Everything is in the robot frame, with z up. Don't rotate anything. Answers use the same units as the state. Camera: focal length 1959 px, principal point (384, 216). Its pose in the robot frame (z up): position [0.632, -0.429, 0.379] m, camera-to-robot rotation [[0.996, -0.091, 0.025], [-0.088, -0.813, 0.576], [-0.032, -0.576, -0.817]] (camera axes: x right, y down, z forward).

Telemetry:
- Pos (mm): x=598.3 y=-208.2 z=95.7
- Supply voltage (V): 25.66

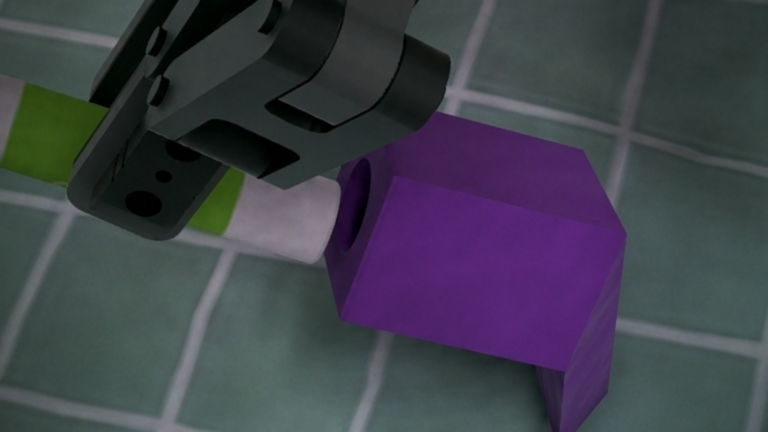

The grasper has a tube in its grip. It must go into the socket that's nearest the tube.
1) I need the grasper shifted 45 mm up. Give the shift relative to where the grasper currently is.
x=0.0 y=0.0 z=45.0

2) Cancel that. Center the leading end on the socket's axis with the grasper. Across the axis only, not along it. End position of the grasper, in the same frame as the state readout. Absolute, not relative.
x=600.8 y=-207.6 z=101.5
